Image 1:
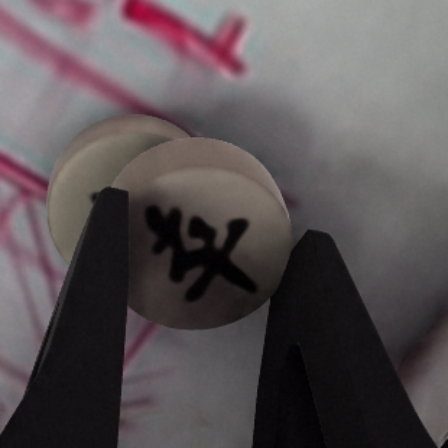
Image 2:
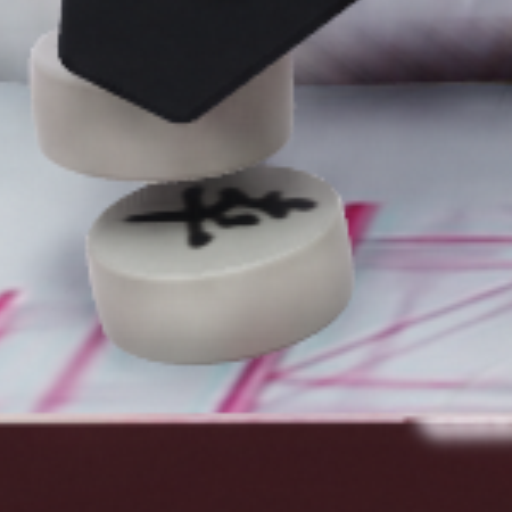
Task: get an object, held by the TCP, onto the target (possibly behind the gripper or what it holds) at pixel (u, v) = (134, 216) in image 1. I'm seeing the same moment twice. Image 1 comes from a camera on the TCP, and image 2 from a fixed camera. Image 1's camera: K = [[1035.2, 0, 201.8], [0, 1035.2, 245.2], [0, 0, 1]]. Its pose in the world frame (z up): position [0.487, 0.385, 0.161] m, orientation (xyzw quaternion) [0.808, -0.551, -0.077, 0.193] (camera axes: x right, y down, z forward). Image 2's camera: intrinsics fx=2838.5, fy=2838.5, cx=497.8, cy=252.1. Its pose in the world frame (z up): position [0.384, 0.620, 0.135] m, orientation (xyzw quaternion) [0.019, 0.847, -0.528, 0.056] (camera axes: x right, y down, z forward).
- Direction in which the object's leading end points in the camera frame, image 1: [-0.11, -0.50, 0.86]
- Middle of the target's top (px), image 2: [213, 216]
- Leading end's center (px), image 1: [192, 217]
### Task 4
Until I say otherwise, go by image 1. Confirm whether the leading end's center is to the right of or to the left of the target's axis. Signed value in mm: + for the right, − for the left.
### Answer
8.5
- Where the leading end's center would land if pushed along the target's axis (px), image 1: [189, 203]
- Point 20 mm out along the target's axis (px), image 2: [180, 33]
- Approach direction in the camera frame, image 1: [-0.09, -0.40, 0.91]
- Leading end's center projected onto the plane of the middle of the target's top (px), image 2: [175, 191]
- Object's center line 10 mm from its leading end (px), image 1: [199, 252]
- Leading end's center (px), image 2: [165, 139]
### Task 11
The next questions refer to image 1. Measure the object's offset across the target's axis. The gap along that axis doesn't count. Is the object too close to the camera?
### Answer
Yes.
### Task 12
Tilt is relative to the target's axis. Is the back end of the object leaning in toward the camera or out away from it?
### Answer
away
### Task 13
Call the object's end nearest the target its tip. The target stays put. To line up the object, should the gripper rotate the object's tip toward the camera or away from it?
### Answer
Rotate the tip 7° away from the camera.
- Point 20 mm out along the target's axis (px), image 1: [138, 271]
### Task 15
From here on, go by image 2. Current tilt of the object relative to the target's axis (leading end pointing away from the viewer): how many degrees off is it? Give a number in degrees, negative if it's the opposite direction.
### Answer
-2
